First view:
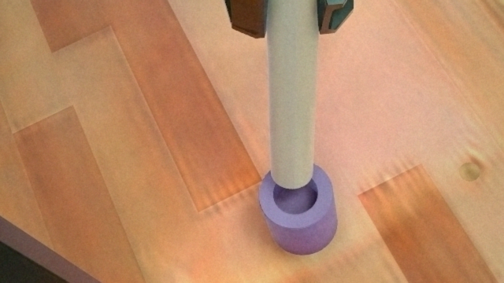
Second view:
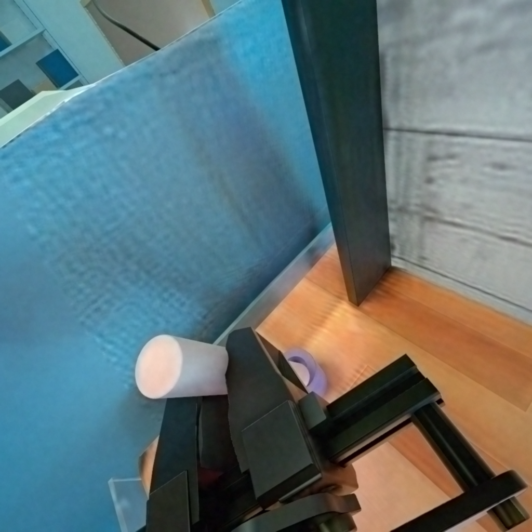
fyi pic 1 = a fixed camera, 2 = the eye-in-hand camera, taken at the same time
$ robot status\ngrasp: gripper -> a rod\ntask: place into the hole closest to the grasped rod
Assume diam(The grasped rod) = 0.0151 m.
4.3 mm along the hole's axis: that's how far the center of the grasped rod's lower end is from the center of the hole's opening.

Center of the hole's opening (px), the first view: (295, 193)
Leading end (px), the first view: (291, 172)
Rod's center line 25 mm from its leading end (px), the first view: (292, 128)
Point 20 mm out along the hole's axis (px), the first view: (289, 171)
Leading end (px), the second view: (297, 376)
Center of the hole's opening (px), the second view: (294, 369)
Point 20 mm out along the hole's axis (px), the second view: (284, 358)
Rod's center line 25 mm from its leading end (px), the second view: (283, 375)
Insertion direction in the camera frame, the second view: [0.37, 0.58, 0.73]
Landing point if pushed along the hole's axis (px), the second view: (299, 378)
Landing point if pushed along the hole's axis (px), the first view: (293, 177)
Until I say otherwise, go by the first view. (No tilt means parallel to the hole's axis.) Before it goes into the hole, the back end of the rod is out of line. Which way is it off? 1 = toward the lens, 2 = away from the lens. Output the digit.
2
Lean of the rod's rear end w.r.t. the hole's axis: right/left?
Right
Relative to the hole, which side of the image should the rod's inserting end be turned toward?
Right
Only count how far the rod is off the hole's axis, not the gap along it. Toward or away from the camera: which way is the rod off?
Away from the camera
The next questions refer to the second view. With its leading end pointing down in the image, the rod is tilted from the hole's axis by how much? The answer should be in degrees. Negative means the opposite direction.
-14
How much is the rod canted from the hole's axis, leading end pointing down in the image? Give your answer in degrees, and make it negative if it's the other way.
-14
